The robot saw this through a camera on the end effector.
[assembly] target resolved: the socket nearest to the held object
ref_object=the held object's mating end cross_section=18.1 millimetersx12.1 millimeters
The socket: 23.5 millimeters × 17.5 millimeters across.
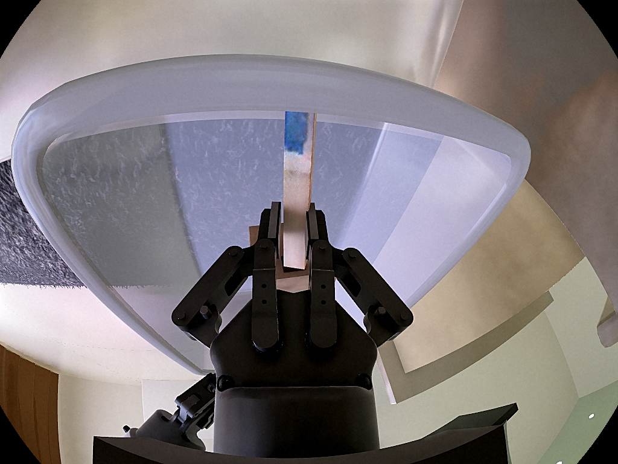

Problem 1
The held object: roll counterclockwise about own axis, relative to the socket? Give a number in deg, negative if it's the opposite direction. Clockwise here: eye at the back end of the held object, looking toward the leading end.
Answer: -21
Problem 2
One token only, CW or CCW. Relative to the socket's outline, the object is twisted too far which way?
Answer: CW
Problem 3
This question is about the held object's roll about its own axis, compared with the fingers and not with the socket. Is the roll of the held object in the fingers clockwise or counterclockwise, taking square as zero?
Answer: clockwise
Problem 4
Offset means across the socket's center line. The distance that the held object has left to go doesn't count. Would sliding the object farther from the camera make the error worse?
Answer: No
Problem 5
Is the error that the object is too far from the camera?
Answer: No
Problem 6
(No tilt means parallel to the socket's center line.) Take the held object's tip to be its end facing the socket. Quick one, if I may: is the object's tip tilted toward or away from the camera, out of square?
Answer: Toward
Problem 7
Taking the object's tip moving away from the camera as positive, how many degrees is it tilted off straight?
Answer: -15°
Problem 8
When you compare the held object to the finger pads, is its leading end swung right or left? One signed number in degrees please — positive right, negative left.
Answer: 0
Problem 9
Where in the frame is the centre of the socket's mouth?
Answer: (295, 262)
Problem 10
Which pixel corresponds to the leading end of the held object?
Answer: (295, 263)
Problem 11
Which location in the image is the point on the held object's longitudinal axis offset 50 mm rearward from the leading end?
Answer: (297, 211)
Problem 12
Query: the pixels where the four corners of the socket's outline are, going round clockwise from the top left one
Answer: (280, 256), (306, 252), (310, 269), (283, 272)
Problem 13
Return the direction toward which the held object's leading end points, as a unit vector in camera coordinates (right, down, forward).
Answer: [-0.06, 0.83, 0.56]
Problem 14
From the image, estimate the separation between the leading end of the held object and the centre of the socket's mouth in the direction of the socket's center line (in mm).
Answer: 3 mm
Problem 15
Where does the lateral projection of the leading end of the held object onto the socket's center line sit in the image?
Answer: (295, 260)
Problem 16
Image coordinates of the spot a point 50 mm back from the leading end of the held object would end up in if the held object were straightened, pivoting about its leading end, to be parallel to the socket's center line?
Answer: (298, 223)
